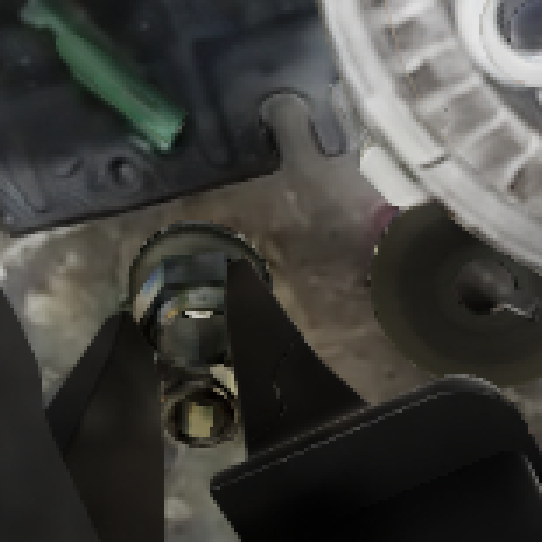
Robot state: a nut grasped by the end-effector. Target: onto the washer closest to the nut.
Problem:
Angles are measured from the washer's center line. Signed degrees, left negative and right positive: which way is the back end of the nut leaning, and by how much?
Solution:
+16°

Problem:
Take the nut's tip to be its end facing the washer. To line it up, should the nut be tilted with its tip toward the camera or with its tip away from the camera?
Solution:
Tilt it 11° with its tip away from the camera.

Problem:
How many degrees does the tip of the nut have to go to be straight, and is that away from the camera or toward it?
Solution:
11°, away from the camera

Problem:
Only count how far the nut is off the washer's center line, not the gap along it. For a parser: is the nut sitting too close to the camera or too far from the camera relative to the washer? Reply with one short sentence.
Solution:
It is too close to the camera.

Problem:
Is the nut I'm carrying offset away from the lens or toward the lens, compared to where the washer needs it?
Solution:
It's offset toward the lens.

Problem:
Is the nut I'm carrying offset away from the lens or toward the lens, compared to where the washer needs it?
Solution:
It's offset toward the lens.
